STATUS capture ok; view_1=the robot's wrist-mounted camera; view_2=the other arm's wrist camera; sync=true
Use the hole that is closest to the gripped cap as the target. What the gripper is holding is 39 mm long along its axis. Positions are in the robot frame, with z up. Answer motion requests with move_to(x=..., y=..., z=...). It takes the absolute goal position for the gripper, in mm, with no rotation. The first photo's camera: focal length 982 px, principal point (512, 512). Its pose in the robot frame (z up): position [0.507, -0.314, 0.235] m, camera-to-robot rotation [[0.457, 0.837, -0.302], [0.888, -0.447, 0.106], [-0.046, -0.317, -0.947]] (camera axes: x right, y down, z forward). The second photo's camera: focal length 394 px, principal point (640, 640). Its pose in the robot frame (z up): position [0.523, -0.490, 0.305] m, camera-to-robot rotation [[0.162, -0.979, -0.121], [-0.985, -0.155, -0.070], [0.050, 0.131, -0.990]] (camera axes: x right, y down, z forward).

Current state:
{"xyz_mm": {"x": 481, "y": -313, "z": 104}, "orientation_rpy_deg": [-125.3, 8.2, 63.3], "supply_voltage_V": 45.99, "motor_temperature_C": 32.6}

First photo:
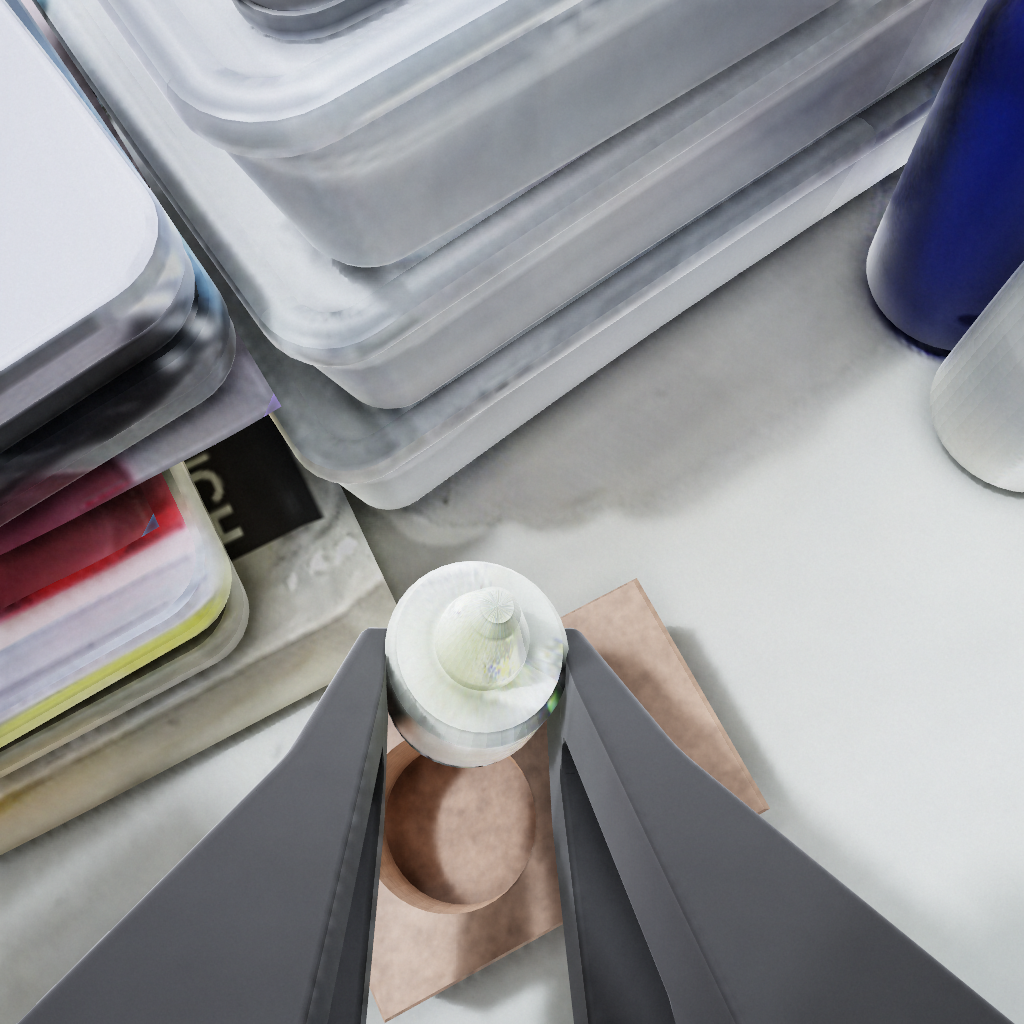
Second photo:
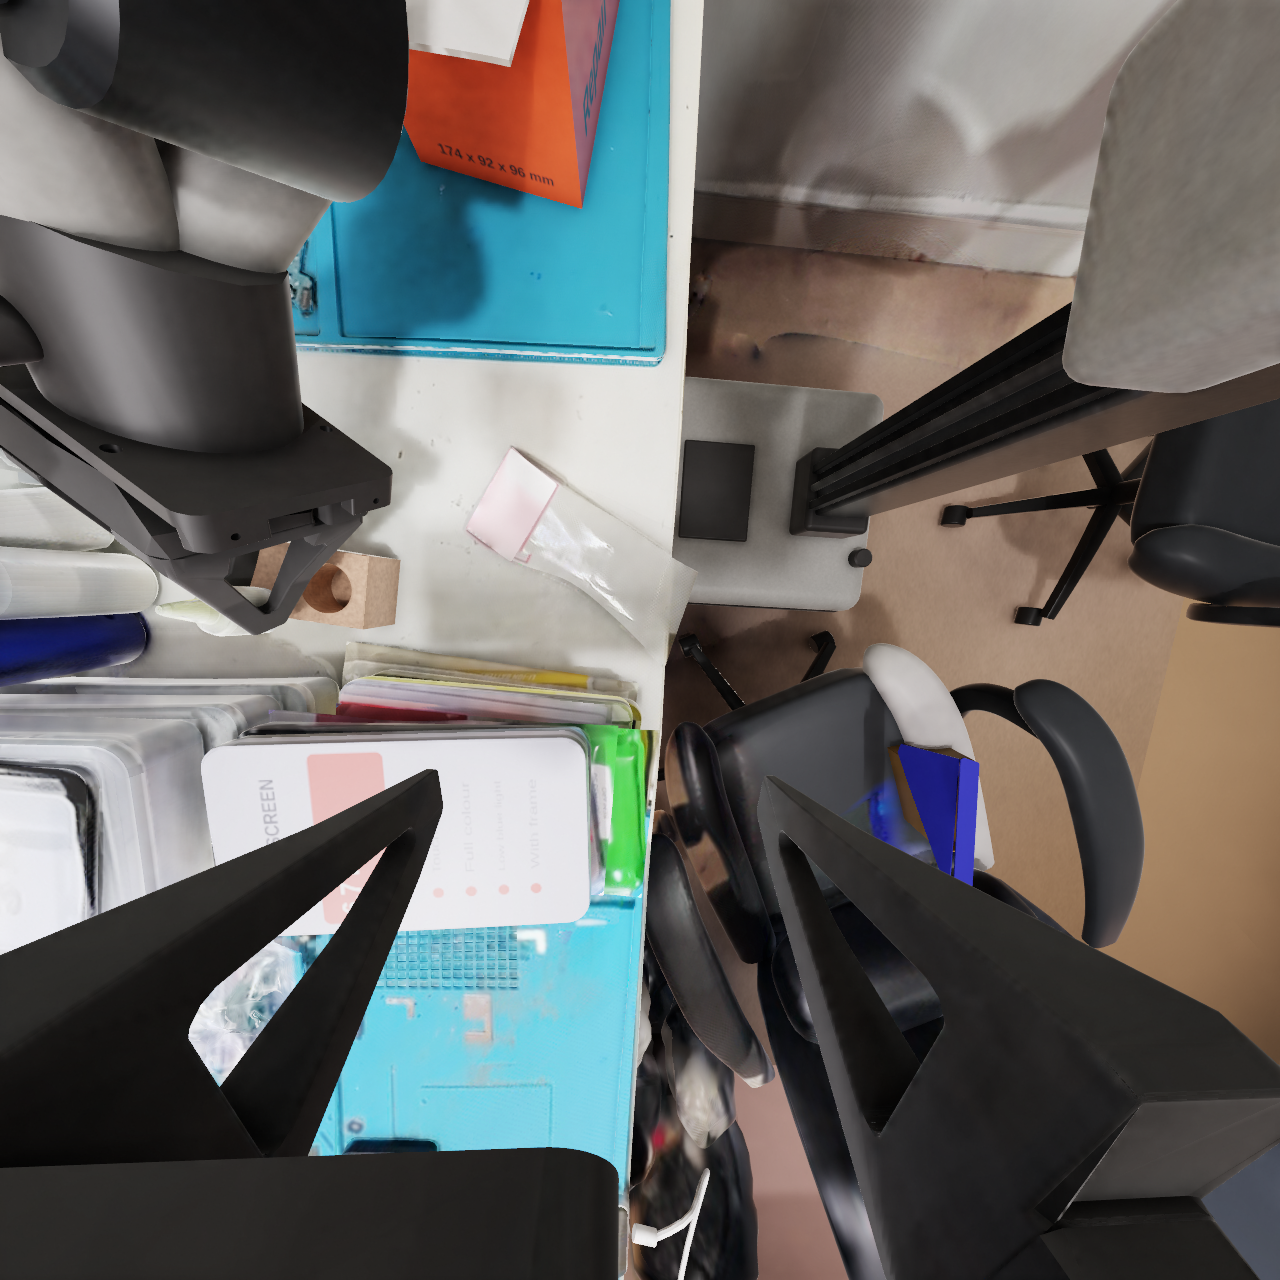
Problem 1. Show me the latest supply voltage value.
45.99 V
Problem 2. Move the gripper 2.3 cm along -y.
move_to(x=481, y=-336, z=104)
